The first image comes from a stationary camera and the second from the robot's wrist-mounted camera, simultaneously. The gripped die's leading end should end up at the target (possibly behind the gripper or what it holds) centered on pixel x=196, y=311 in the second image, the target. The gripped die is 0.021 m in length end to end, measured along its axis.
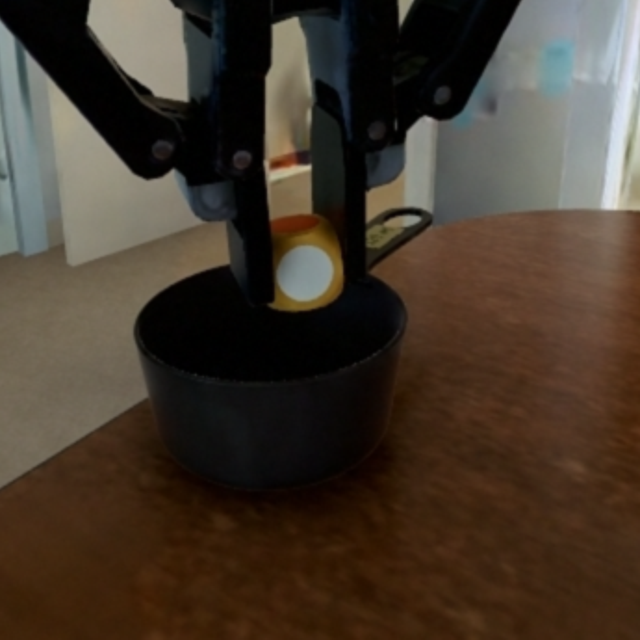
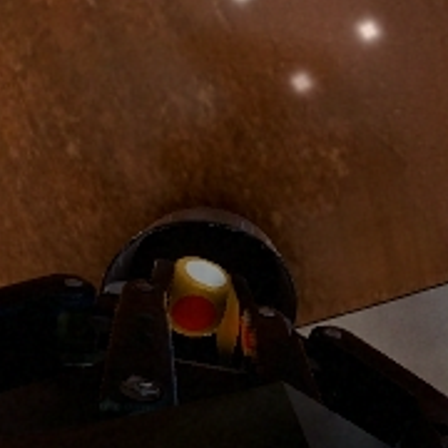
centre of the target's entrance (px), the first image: [269, 313]
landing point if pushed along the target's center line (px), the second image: [200, 266]
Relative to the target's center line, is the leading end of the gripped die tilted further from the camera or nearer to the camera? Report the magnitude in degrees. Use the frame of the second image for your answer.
nearer, 5°
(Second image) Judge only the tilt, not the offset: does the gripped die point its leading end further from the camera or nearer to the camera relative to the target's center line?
nearer
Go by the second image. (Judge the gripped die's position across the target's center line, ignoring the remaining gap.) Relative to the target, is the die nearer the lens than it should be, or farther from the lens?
Nearer
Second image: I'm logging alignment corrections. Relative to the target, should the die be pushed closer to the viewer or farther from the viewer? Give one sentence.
It should be pushed farther from the viewer.
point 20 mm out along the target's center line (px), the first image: [267, 253]
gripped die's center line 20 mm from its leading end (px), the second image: [194, 311]
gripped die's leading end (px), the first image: [301, 297]
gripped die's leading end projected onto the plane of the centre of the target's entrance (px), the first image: [302, 343]
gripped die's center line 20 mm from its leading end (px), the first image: [292, 228]
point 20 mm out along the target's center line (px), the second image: [191, 336]
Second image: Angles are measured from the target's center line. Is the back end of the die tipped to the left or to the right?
right
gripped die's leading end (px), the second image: [196, 281]
